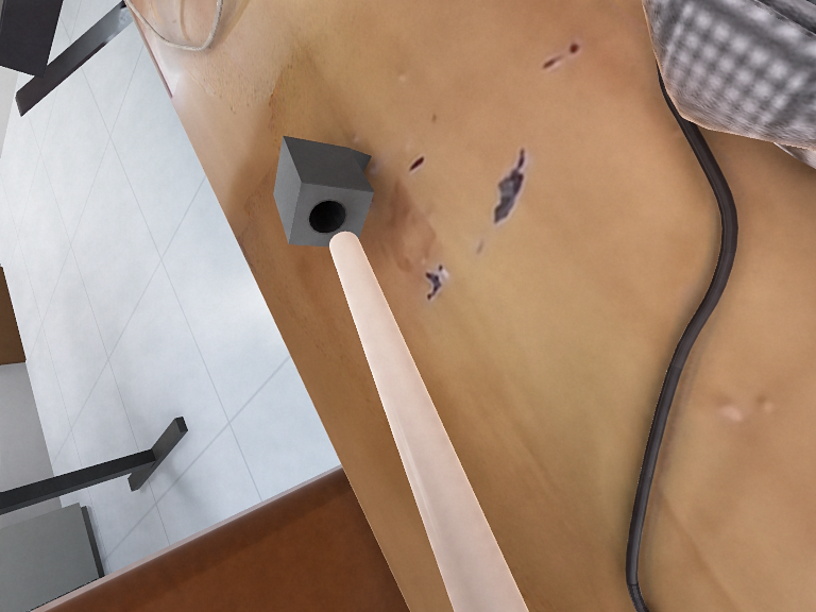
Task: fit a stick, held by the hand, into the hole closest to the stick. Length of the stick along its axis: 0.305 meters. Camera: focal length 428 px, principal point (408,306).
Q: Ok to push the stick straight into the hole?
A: No. Tilt the stick's back end 10 degrees away from the camera, pivoting on its leading end. Shift the stick 1.6 mm left and 2.2 mm towards the camera. Then guide it straight in.
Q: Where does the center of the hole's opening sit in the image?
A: (327,217)
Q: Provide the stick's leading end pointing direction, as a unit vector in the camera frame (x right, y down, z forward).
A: [-0.32, -0.58, 0.75]
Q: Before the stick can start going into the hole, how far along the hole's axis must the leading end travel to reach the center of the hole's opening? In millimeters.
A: 15.6 mm
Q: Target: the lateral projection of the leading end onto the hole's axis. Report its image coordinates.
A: (338,241)
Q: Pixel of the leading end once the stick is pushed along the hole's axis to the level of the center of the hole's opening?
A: (333,220)
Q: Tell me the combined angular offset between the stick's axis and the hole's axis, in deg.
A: 10 degrees
